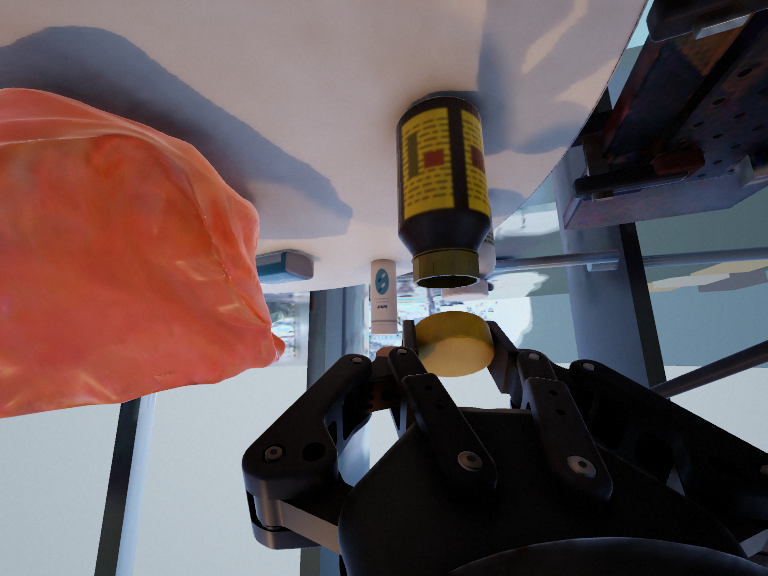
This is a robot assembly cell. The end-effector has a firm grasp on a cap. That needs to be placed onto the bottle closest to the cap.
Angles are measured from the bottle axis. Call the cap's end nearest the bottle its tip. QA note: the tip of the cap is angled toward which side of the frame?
Left
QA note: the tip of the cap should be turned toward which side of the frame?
Right
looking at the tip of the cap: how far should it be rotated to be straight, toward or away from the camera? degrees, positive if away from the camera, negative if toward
-31°
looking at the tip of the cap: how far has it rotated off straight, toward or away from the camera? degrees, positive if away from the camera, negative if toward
+31°
